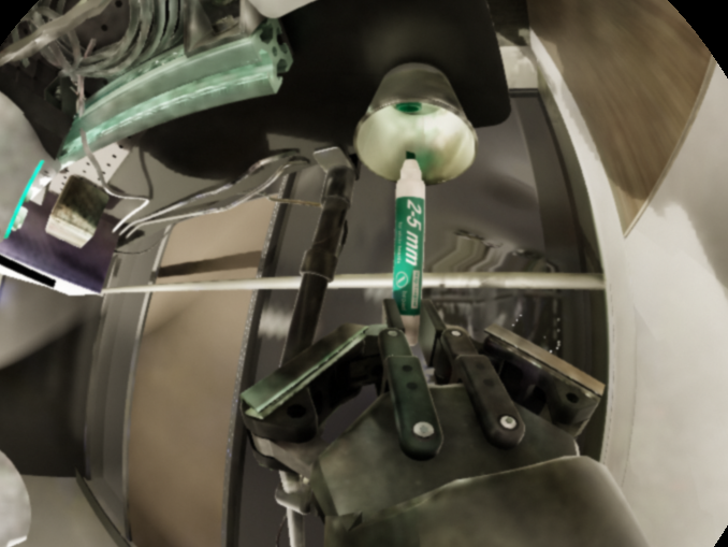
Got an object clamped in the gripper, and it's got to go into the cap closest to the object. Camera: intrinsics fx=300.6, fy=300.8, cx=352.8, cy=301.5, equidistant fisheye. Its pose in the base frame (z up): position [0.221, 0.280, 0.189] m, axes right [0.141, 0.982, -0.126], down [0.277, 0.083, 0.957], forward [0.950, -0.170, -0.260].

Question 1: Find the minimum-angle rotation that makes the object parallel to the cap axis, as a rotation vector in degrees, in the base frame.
[0, 13, 0]
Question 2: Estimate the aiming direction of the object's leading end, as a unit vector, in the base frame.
[-0.37, -0.03, -0.93]
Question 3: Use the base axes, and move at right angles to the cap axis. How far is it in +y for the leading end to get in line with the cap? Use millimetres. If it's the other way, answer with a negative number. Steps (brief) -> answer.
Move right ≈ 0.0 mm, along [-0.01, 1.00, -0.03]
Move away from the camera ≈ 7.1 mm, along [0.82, 0.00, -0.57]
y: 0.0 × 1.0 + 7.1 × 0.0 = 0.0 mm
So: 0.0
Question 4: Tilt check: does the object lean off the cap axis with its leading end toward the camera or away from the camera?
Away
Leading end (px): (409, 151)
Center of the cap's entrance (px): (409, 108)
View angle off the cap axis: 72 degrees
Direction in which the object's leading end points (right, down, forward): [0.04, -0.99, -0.10]
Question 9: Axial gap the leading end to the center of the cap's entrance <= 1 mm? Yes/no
No
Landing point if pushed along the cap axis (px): (408, 105)
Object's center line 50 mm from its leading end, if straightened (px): (409, 233)
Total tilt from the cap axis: 13 degrees
